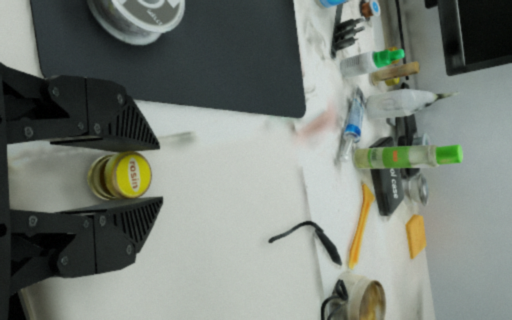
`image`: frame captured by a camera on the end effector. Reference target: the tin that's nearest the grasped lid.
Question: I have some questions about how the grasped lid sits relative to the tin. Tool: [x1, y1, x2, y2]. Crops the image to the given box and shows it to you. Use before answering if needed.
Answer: [70, 130, 170, 230]
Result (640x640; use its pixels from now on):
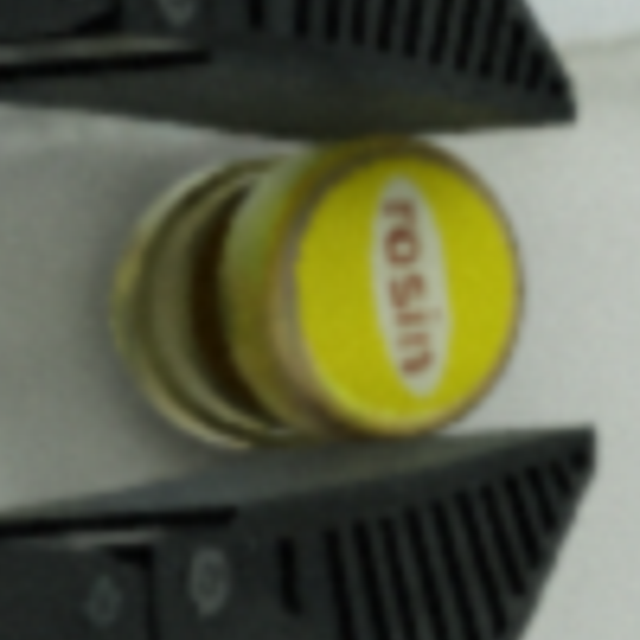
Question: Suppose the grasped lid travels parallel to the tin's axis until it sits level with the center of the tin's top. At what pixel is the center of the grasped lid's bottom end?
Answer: (338, 292)
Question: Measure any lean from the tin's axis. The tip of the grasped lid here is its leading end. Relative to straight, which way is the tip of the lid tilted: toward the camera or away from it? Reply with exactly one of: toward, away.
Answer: toward
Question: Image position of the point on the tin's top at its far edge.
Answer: (444, 290)
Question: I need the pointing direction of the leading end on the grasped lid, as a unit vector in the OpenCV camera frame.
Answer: [-0.85, 0.08, 0.52]
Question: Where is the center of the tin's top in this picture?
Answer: (315, 299)
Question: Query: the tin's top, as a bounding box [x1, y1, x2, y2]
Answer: [176, 166, 443, 433]
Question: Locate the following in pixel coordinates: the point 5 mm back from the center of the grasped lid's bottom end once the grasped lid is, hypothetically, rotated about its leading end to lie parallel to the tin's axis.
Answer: (378, 289)
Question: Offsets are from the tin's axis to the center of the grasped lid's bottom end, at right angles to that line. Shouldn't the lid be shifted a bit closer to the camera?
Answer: Yes
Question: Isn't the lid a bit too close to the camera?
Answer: No
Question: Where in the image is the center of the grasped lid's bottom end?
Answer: (356, 290)
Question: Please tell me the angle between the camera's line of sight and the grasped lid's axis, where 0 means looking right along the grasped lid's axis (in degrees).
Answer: 37°
